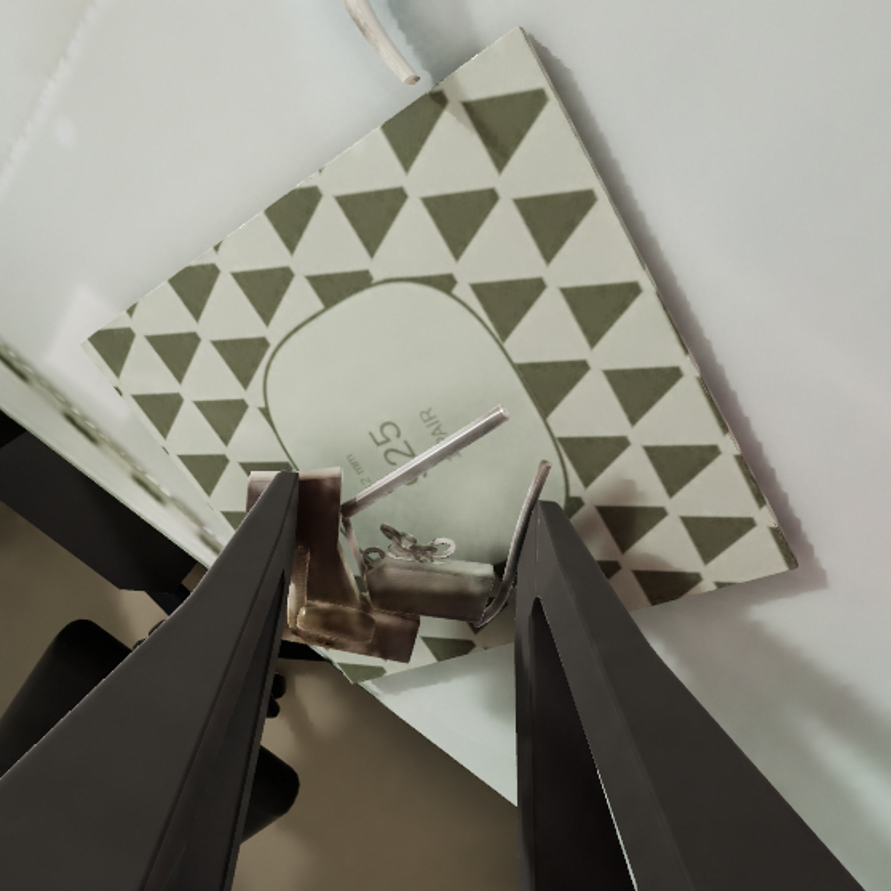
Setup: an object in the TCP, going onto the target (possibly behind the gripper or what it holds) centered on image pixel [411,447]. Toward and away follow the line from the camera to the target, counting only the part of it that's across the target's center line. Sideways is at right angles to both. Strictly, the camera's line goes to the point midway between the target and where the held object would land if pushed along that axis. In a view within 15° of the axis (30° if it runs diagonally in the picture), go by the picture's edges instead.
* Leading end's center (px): (382, 547)
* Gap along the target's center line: 12.9 mm

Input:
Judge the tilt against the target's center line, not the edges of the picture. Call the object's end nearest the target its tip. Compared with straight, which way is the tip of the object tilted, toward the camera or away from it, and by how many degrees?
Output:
Away from the camera, 5°

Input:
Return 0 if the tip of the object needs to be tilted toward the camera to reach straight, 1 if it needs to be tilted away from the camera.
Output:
0

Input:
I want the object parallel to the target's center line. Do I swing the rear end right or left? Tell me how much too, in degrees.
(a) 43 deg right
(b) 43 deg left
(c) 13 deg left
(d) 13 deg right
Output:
c

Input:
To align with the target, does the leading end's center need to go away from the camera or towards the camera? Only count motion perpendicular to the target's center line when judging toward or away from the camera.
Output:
Towards

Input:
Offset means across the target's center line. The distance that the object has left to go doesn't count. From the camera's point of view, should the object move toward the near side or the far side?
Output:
Toward the near side.
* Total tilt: 14 deg
